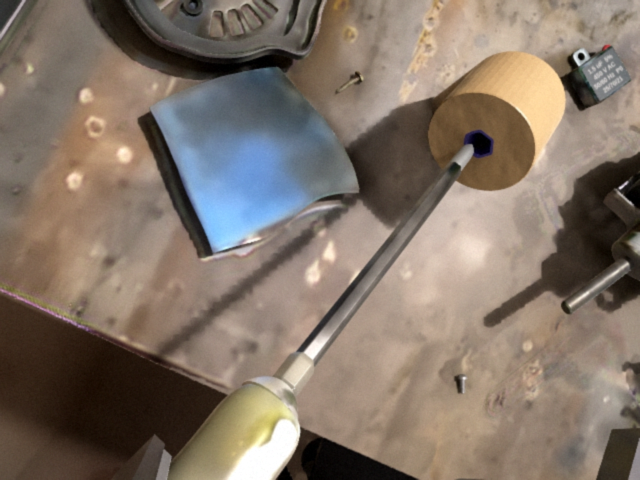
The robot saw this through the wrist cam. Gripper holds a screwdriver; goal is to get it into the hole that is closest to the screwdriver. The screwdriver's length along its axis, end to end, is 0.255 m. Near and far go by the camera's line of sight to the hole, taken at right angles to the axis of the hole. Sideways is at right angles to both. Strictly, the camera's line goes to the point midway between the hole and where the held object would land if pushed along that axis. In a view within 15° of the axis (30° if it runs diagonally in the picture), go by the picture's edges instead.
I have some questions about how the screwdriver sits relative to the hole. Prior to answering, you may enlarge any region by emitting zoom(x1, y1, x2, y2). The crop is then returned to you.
zoom(420, 100, 520, 200)
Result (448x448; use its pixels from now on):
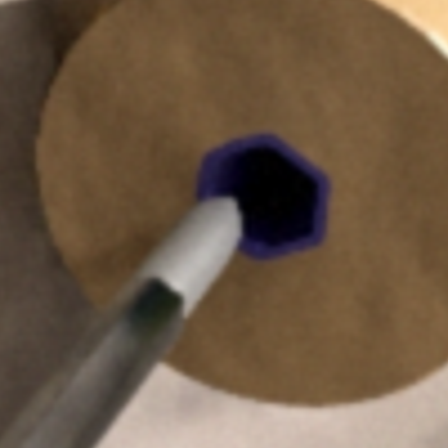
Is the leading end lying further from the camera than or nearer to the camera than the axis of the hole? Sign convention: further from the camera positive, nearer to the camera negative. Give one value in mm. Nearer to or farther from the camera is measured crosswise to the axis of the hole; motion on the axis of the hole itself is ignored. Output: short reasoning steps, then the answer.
Leading end at (230, 203), hole at (263, 198)
Gap along the axis ≈ 0.1 mm
Pushed straight in, it lands at (231, 202)
Its miss has a component of 22.6 px further from the camera
Scale that way ≈ 8.71 px/mm
Offset = 22.6 / 8.71 = 2.6 mm
So: 2.6
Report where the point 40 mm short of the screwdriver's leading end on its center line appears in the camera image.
(64, 416)
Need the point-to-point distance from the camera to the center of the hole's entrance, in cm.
24.8 cm
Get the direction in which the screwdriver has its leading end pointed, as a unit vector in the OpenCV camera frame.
[0.54, -0.58, 0.61]
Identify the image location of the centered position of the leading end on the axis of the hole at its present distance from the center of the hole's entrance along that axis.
(263, 198)
